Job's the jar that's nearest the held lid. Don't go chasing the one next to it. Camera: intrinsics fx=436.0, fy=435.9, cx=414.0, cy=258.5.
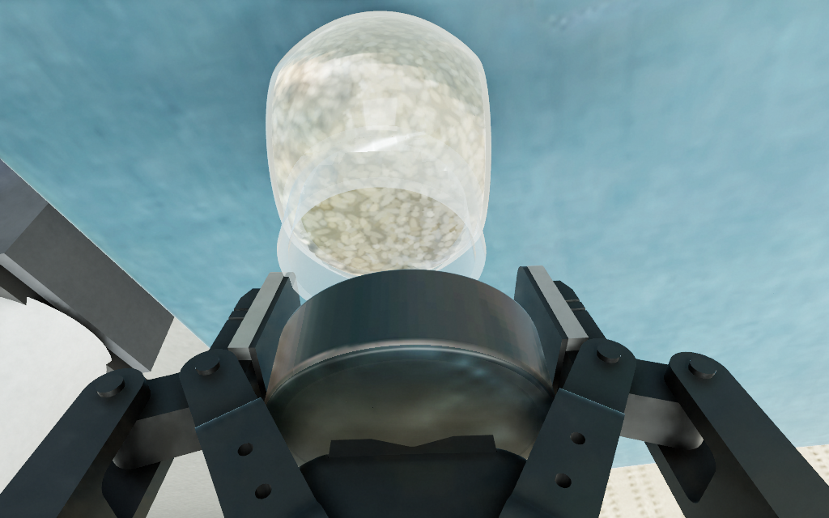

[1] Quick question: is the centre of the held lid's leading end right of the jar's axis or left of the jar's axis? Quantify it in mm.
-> Right, 7.3 mm
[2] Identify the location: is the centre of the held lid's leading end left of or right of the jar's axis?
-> Right
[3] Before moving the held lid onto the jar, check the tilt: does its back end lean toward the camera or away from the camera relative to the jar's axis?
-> Toward
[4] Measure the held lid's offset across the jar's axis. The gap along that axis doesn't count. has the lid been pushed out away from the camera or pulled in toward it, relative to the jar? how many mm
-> pushed out away from the camera, 5.8 mm
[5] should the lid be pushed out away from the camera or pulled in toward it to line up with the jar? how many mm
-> pulled in toward the camera, 5.8 mm
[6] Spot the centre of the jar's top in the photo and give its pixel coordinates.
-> (382, 263)
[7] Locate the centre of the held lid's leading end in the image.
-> (409, 361)
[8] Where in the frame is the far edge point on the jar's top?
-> (384, 324)
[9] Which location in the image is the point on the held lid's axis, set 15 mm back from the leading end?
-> (410, 415)
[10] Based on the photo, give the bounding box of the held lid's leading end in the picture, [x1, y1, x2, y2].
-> [279, 267, 539, 424]
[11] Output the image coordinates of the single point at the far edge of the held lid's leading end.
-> (407, 424)
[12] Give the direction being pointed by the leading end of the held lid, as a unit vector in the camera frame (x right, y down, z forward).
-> [-0.02, -0.66, 0.75]
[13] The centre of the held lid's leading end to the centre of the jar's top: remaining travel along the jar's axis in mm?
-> 29.4 mm
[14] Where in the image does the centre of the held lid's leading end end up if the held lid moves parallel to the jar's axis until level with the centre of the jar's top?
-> (407, 276)
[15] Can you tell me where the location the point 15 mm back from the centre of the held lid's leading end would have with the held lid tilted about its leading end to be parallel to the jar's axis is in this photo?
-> (411, 417)
